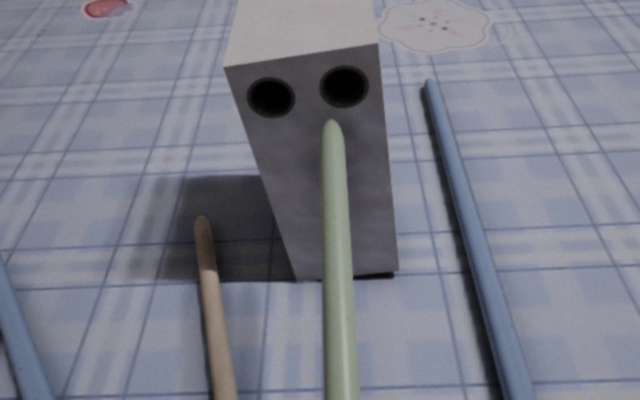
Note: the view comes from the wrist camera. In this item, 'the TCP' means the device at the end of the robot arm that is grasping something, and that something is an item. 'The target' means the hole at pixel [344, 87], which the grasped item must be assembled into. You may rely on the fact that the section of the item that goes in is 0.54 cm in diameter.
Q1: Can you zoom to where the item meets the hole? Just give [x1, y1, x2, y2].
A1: [220, 10, 410, 200]
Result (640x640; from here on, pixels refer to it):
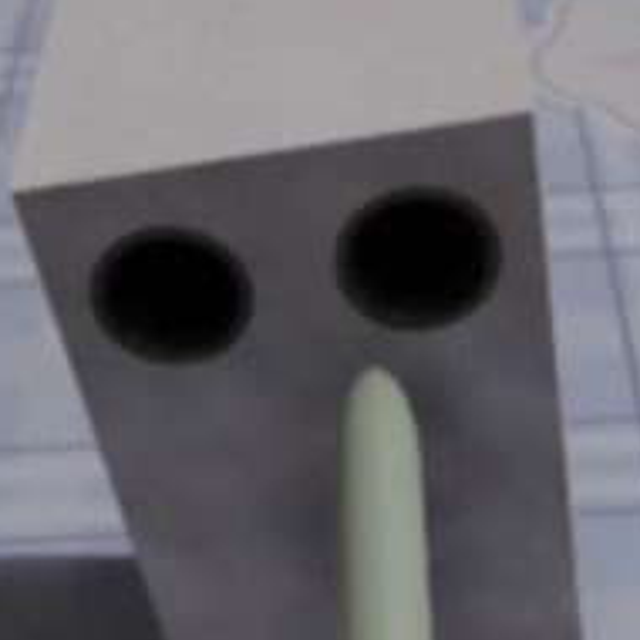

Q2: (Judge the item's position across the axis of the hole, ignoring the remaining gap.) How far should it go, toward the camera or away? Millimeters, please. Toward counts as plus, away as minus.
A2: +7 mm

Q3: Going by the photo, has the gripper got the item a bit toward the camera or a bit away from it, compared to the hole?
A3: A bit away from the camera, 7 mm.

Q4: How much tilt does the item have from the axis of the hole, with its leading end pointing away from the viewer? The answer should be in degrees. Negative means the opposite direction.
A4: -14

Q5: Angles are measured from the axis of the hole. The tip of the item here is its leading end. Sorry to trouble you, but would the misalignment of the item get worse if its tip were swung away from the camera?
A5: No
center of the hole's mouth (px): (417,261)
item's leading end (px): (373,372)
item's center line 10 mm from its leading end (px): (378,500)
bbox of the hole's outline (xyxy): [347, 198, 488, 320]
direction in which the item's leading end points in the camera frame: [-0.02, -0.86, 0.51]
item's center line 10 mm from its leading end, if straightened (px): (376,473)
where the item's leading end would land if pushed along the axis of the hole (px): (373,357)
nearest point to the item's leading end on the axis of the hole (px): (418,275)
